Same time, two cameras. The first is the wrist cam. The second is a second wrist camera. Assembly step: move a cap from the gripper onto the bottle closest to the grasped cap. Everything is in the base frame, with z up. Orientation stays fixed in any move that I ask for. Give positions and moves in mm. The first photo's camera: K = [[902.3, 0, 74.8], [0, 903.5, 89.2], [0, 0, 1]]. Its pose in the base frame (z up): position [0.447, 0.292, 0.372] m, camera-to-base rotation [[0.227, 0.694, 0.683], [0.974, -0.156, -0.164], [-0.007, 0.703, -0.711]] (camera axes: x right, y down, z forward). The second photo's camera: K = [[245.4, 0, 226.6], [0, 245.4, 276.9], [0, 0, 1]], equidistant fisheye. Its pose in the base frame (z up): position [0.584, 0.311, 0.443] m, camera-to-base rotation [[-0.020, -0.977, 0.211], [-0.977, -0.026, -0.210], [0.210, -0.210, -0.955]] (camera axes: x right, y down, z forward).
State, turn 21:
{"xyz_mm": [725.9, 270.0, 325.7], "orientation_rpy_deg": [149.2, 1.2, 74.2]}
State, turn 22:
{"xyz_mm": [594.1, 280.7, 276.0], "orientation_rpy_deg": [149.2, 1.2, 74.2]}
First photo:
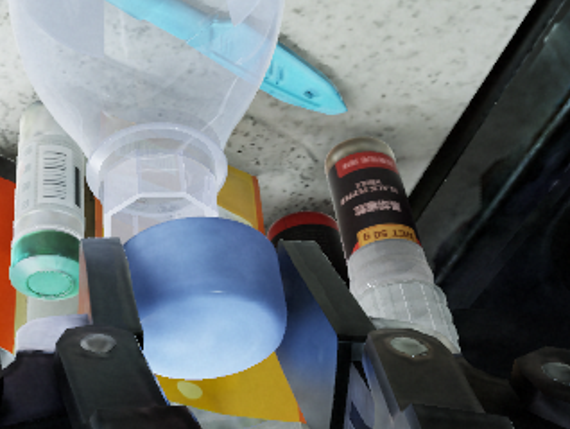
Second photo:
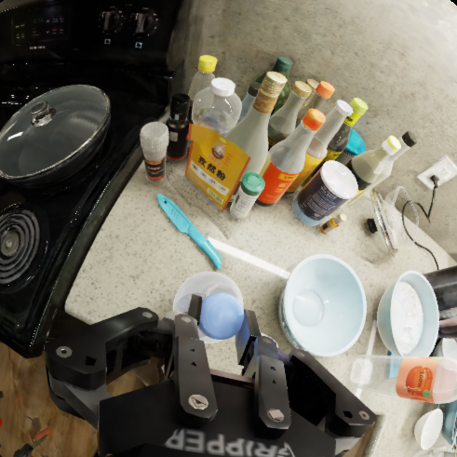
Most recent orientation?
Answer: [149.2, 1.2, 74.2]
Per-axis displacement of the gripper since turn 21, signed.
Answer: [-131.8, 10.7, -49.7]
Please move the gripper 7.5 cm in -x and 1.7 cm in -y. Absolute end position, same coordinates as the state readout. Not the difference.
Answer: [519.1, 263.7, 276.0]
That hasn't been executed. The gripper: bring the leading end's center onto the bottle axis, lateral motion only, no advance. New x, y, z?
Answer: [609.7, 273.1, 276.0]
